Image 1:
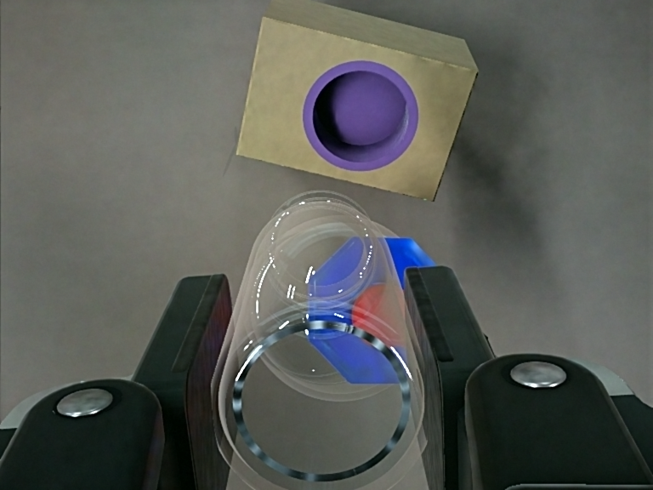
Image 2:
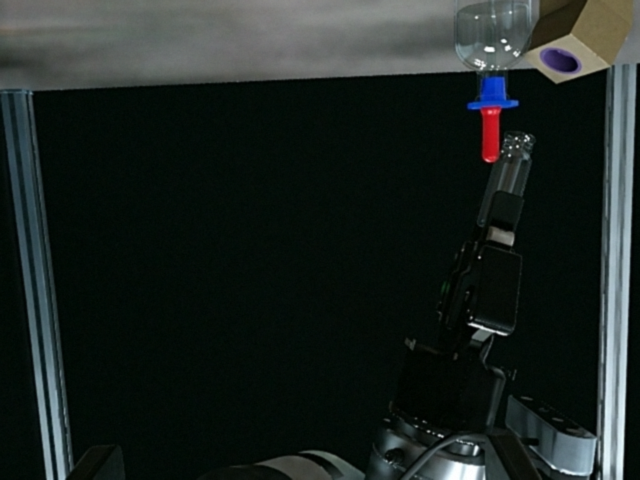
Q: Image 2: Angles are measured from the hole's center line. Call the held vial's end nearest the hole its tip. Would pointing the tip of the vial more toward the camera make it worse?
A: Yes

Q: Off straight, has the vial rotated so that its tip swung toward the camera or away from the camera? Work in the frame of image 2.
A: Toward the camera

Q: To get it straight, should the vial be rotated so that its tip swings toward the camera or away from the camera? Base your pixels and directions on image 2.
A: Away from the camera

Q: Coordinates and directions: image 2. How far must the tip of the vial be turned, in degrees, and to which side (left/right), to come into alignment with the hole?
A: 12.0 degrees, right

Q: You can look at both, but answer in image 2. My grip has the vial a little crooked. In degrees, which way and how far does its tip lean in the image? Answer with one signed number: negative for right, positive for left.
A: 12.0°

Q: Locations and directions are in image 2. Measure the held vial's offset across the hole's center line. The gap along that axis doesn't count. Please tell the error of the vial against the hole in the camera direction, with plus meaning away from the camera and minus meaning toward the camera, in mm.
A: -8.1 mm

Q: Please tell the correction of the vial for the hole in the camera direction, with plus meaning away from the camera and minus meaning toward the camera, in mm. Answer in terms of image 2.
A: +8.1 mm

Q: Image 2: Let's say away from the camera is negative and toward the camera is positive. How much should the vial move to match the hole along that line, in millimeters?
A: -8.1 mm
